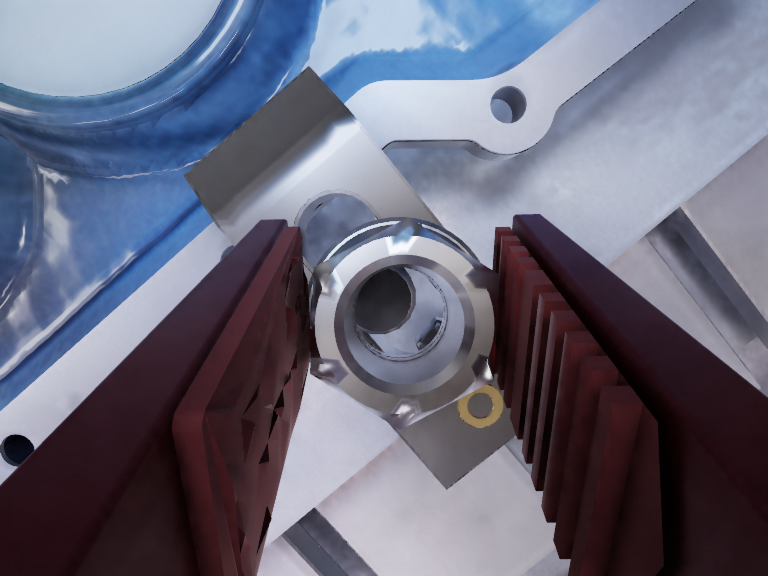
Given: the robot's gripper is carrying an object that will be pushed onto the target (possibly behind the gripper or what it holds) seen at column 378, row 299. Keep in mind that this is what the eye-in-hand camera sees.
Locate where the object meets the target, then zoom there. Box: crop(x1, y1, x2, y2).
crop(280, 190, 570, 480)
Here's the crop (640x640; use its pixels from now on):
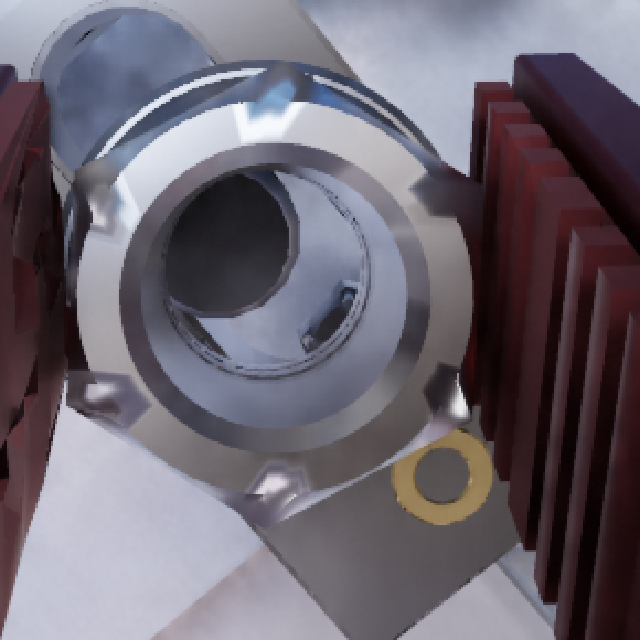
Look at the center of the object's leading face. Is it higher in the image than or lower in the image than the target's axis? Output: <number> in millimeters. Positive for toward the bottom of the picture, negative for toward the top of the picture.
0.7
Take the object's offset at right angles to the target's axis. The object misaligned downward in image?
Yes
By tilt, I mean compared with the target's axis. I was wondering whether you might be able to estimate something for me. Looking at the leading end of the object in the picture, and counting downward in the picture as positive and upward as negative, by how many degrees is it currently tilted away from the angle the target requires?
+5.8°
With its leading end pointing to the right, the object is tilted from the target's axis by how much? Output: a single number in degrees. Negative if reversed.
1.4
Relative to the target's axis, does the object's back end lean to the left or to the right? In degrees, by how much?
left, 1.4°
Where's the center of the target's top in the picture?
(216, 241)
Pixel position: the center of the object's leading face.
(262, 268)
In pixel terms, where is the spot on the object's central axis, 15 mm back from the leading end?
(268, 283)
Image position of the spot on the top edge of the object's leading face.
(262, 62)
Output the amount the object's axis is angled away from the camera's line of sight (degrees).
4.2°
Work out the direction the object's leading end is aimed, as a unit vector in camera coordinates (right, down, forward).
[0.00, -0.02, 1.00]
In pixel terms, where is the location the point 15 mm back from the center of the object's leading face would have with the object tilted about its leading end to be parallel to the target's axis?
(274, 306)
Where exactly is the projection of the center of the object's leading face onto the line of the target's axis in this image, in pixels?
(218, 258)
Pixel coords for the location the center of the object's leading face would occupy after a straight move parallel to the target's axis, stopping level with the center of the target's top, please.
(257, 250)
